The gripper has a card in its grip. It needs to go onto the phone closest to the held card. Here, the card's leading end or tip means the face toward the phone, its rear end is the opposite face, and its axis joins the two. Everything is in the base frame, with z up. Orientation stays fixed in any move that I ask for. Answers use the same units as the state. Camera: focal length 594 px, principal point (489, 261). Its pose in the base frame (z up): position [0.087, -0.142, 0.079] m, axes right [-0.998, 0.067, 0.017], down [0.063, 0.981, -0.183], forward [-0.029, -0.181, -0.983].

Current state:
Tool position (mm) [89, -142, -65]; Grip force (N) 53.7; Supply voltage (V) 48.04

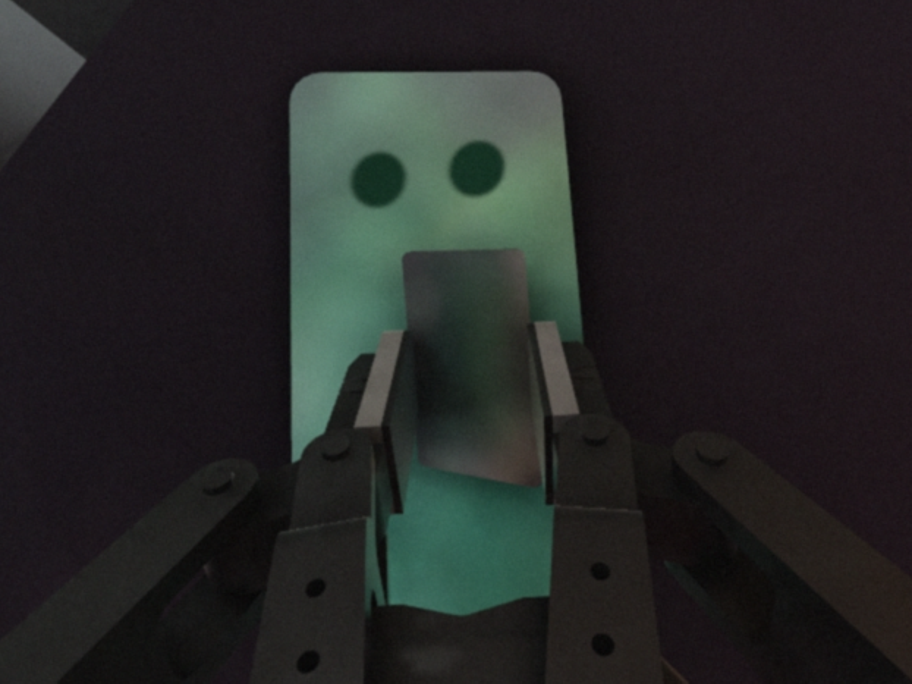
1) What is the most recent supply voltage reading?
48.04 V
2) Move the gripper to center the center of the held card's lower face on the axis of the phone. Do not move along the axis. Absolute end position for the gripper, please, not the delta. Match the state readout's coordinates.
[99, -144, -65]
